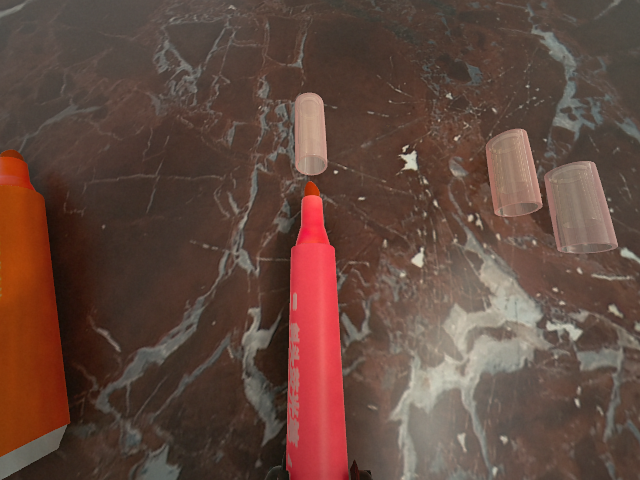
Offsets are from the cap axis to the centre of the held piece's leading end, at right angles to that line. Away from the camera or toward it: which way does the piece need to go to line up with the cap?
away
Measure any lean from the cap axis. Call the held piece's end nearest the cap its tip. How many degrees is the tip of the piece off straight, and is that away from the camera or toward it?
3°, away from the camera
